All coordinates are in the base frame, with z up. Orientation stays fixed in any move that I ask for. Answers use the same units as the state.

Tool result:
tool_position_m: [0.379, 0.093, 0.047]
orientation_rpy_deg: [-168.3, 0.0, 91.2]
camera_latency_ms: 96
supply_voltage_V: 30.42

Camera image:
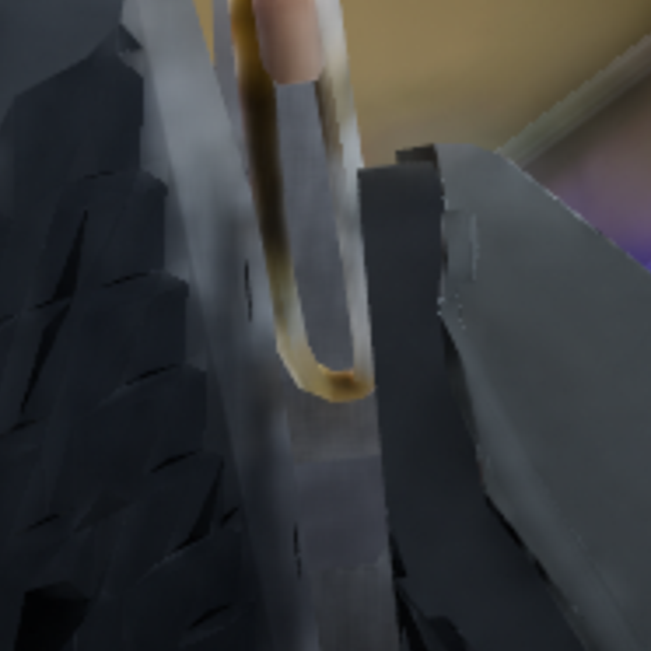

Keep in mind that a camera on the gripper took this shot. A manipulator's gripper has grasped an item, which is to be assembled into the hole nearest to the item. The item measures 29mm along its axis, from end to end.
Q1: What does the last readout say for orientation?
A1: [-168.3, 0.0, 91.2]
